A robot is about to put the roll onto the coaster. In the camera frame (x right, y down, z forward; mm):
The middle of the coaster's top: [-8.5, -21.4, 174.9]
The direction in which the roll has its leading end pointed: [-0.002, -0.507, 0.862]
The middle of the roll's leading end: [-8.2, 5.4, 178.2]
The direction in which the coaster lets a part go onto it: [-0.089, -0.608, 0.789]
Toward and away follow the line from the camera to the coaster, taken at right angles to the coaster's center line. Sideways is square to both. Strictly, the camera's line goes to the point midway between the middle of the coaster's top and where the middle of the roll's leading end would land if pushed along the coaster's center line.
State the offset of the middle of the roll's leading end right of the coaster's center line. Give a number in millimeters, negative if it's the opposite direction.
-2

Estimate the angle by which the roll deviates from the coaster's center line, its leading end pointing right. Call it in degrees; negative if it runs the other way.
+4.6

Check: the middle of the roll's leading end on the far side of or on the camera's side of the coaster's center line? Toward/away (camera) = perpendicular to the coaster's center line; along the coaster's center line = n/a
Far side

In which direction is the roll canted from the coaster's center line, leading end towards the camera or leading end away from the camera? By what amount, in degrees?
Away, 7.4°
